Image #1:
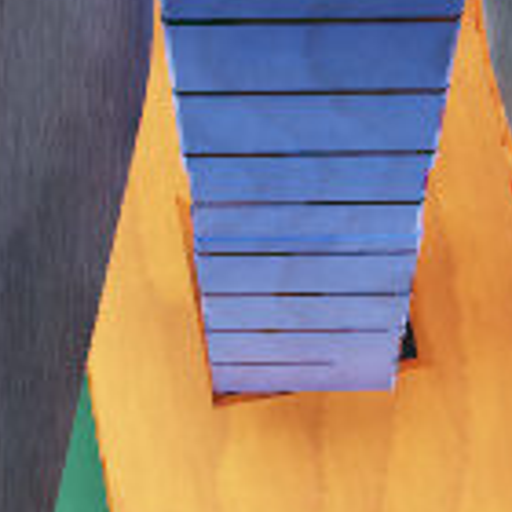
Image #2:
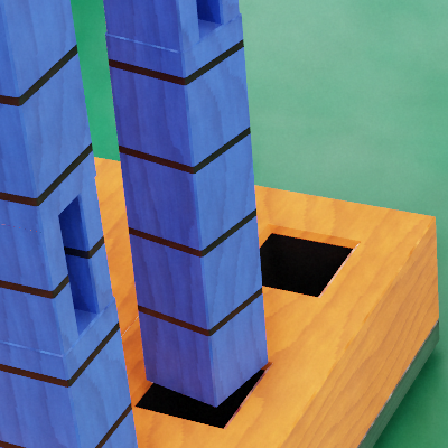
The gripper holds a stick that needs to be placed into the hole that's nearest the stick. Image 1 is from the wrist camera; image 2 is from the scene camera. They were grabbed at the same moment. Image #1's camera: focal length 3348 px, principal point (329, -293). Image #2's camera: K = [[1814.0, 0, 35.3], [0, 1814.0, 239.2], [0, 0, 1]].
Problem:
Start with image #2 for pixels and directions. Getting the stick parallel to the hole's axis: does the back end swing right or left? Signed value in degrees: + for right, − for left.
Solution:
-1

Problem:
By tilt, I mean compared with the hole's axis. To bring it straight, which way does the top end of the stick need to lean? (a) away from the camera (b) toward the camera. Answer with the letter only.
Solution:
b

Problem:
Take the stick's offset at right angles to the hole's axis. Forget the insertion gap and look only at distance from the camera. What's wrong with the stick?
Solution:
Too far from the camera.

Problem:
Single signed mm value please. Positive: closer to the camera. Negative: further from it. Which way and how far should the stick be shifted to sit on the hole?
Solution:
2

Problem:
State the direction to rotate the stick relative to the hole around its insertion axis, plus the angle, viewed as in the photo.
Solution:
counterclockwise, 10°

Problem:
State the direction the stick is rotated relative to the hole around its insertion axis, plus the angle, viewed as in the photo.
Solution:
clockwise, 10°
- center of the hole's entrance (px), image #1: (303, 278)
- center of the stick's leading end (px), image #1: (303, 301)
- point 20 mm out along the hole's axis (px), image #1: (301, 216)
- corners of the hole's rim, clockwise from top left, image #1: (182, 197), (383, 158), (426, 359), (220, 400)
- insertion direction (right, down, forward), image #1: [0.00, 0.38, 0.92]
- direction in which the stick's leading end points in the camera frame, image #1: [-0.01, 0.35, 0.94]
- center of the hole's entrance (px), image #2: (199, 383)
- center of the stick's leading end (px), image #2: (207, 371)
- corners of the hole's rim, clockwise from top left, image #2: (177, 343), (268, 363), (224, 426), (129, 403)
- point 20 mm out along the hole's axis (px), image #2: (186, 279)
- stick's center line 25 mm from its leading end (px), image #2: (194, 237)
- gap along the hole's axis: 1 mm
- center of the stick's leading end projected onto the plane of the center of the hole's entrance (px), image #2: (207, 376)
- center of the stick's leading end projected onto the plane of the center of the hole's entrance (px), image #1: (303, 304)
